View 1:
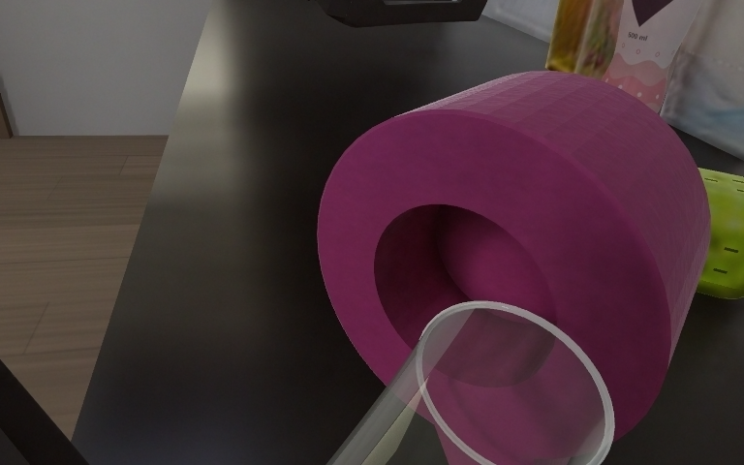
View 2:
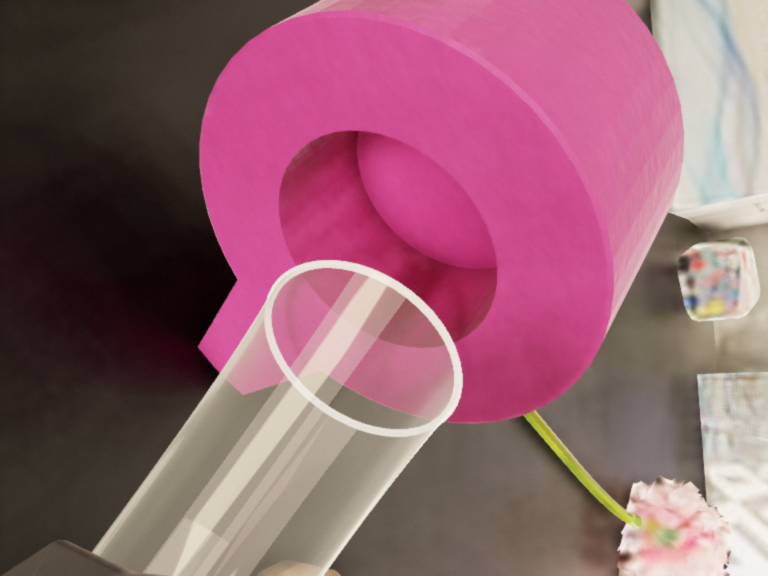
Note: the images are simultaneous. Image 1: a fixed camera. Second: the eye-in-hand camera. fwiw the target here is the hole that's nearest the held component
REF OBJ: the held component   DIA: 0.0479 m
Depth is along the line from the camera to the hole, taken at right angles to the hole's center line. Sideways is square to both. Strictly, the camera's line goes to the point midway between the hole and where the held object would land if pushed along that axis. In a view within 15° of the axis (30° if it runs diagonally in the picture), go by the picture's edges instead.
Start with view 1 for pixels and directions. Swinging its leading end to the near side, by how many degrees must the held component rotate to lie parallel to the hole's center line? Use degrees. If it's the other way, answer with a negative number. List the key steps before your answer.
Leading end at [505, 392]
20 mm back along its center line: [467, 446]
If it were straight, that would be at [464, 450]
The difference has a component of 4.9 px to the near side
At about 2.92 px/mm, that's 4.9 / 2.92 = 1.7 mm
Its back end leans asin(1.7 / 20) = 5° that way, so its leading end points to the far side
=> 5

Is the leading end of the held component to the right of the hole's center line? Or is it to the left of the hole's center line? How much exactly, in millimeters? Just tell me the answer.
Right, 23.1 mm

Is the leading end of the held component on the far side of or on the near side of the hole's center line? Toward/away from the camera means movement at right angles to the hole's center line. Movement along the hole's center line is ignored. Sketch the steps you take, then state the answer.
View 1: leading end at [505, 392], hole at [454, 299]
View 2: leading end at [360, 351], hole at [381, 247]
Let g be the gap along the axis, d the offset away from view 1's camera, and s the offset to the right in view 1
s ≈ 23.1 mm
In view 1 it looks 6.6 mm out along the axis: 0.68 g + 0.73 d - 0.09 s = 6.6
In view 2 it looks 12.7 mm across the axis (right is positive): -0.71 d + 0.7 s = 12.7
Solving: g = 7.5 mm, d = 4.9 mm
=> Far side
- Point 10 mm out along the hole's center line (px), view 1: [434, 319]
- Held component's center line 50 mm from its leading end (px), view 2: [233, 527]
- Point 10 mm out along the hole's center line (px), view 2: [356, 272]
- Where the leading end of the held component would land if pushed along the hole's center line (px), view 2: [377, 331]
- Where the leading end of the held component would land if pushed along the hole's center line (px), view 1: [518, 374]
